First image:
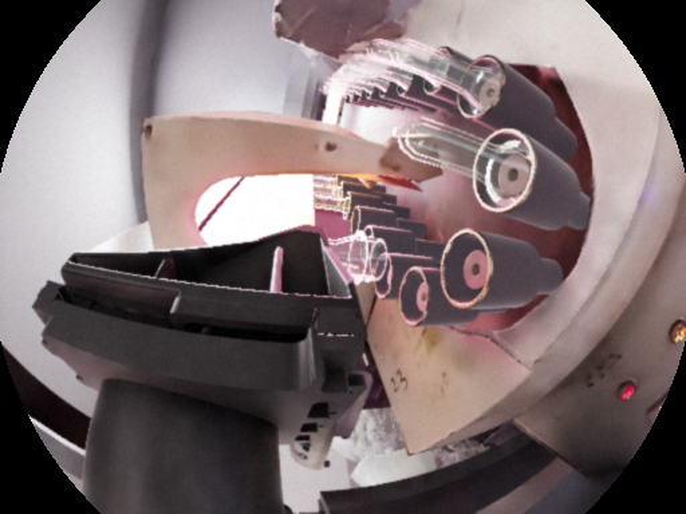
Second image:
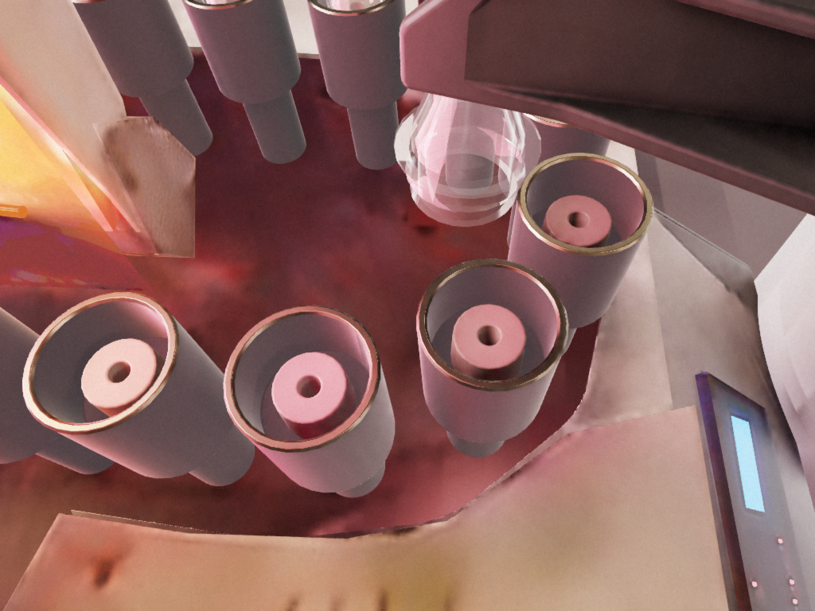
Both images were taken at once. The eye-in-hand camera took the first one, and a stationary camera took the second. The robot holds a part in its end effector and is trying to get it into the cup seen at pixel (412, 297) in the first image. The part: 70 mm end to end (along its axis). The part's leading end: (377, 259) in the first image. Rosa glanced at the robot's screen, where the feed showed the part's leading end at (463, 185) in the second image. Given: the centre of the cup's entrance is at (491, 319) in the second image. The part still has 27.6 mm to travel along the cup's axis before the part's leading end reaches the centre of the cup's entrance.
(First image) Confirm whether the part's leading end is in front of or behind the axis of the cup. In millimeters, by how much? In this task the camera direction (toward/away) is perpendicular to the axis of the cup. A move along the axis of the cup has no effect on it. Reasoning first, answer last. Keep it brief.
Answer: The first image: leading end at (377, 259), cup at (412, 297)
The second image: leading end at (463, 185), cup at (491, 319)
Let g be the gap along the axis, d the offset away from the first image's camera, and s the offset downward in the first image
s ≈ -21.4 mm
In the first image it looks 20.8 mm out along the axis: 0.87 g + 0.48 d + 0.04 s = 20.8
In the second image it looks 30.2 mm out along the axis: 0.48 g - 0.6 d - 0.64 s = 30.2
Solving: g = 27.8 mm, d = -5.3 mm
So: 5.3 mm in front
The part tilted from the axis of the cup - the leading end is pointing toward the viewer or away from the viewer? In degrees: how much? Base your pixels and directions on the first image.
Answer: 3° away
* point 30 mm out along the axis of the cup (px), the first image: (368, 295)
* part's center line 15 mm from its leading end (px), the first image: (353, 257)
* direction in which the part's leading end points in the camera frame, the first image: [0.96, 0.10, 0.26]
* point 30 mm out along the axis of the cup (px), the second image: (500, 251)
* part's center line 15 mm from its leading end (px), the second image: (467, 135)
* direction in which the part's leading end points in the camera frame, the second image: [0.03, 0.53, 0.85]
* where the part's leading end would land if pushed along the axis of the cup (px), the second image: (461, 253)
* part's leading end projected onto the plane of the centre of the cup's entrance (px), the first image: (418, 263)
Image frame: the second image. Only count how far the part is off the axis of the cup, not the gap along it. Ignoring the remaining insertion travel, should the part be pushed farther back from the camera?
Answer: No.
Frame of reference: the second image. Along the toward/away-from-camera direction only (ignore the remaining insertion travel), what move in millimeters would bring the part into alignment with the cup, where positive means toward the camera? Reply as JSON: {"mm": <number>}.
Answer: {"mm": 19.9}
